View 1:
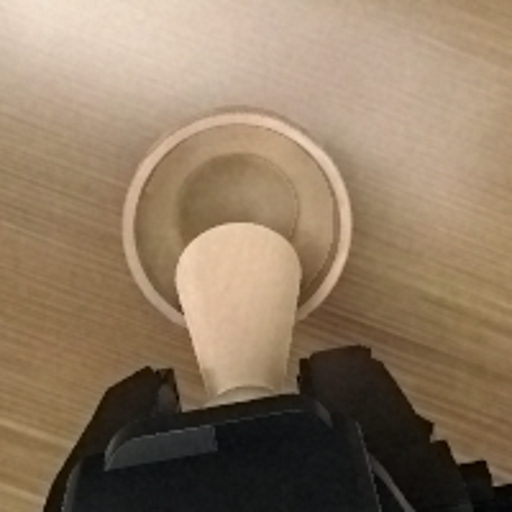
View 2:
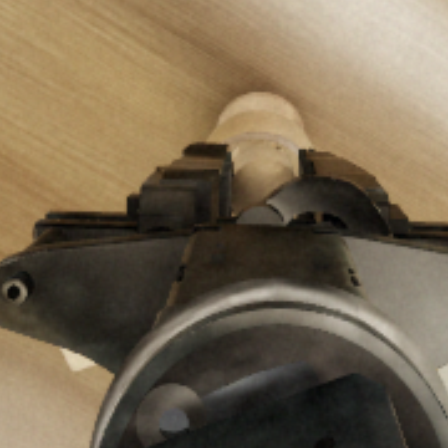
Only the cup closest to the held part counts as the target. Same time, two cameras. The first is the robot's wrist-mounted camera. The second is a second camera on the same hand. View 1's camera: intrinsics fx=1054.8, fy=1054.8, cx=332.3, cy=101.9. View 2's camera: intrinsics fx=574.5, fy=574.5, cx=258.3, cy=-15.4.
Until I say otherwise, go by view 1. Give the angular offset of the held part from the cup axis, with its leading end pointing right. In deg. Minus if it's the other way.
-1

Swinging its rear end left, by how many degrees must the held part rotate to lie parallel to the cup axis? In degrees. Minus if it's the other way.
1

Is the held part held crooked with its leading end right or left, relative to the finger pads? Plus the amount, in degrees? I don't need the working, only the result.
1° right

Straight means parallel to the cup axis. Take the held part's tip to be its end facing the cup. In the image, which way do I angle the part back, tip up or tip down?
Tip down

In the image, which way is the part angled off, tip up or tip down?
Tip up

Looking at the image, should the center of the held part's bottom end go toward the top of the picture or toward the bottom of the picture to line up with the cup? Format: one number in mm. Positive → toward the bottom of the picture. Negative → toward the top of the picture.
-8.9
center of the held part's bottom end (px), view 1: (238, 275)
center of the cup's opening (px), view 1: (238, 226)
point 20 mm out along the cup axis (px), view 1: (239, 241)
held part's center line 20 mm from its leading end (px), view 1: (242, 336)
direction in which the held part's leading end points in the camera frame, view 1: [-0.11, -0.41, 0.90]
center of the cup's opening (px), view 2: (257, 191)
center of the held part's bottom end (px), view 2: (260, 179)
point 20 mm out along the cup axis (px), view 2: (255, 220)
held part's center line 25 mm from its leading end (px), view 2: (262, 185)
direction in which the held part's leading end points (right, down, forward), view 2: [-0.02, 0.24, 0.97]
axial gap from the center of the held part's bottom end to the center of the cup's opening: 7.0 mm
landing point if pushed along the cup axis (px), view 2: (261, 170)
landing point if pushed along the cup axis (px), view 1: (238, 269)

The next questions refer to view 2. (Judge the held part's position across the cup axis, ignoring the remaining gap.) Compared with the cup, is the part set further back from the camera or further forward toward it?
Further forward

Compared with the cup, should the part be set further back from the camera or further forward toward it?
Further back

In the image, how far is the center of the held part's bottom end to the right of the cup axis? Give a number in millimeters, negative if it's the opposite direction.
1.1
